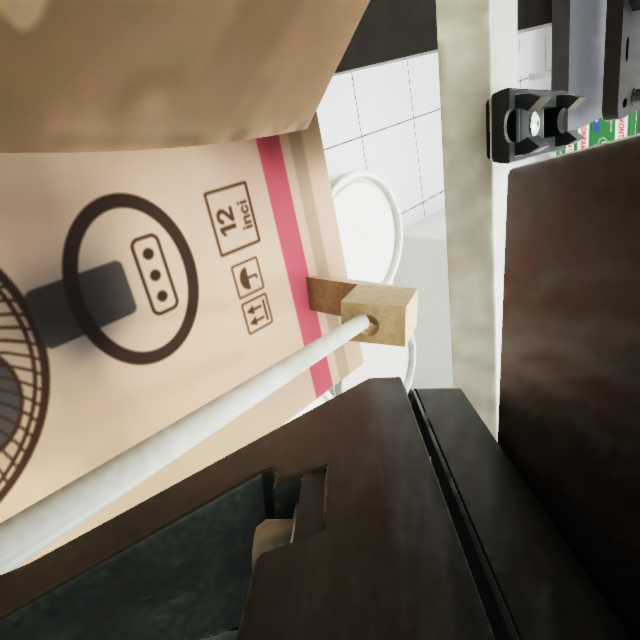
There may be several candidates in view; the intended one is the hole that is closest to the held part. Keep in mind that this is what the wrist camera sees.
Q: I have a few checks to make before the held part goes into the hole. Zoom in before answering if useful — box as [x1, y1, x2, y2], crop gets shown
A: [300, 290, 400, 390]
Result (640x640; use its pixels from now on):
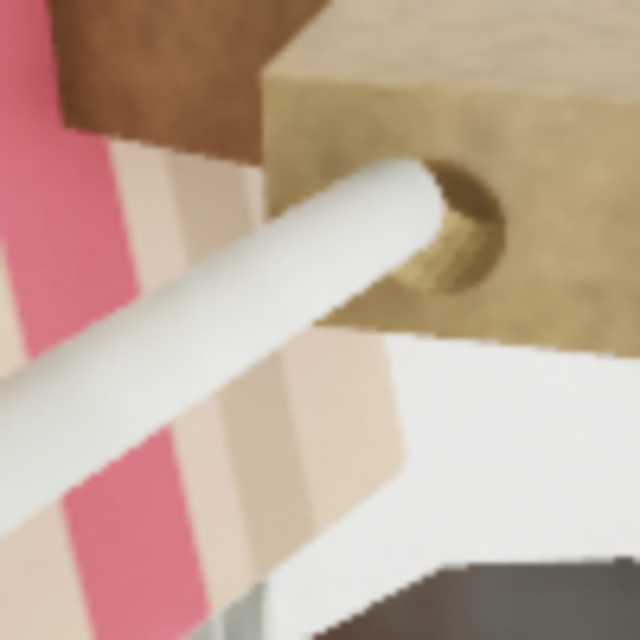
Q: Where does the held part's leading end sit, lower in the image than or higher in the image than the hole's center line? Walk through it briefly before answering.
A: Leading end at (396, 205), hole at (436, 227)
Gap along the axis ≈ 2.5 mm
Pushed straight in, it lands at (405, 193)
Its miss has a component of 29.1 px up in the image
Scale that way ≈ 12.39 px/mm
Offset = 29.1 / 12.39 = 2.3 mm
So: Higher
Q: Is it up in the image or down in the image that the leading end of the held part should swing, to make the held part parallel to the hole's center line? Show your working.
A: Leading end at (396, 205)
50 mm back along its center line: (136, 369)
If it were straight, that would be at (167, 494)
The difference has a component of 114.1 px up in the image
At about 14.93 px/mm, that's 114.1 / 14.93 = 7.6 mm
Its back end leans asin(7.6 / 50) = 9° that way, so its leading end points down in the image
So: Up
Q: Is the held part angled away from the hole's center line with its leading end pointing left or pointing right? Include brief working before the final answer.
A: Leading end at (396, 205)
50 mm back along its center line: (136, 369)
If it were straight, that would be at (167, 494)
The difference has a component of 35.5 px left
At about 15.76 px/mm, that's 35.5 / 15.76 = 2.3 mm
Its back end leans asin(2.3 / 50) = 3° that way, so its leading end points right
So: Right
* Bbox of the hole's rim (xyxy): [366, 158, 506, 294]
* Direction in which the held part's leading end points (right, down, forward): [0.39, -0.19, 0.90]
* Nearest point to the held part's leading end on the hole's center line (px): (426, 239)
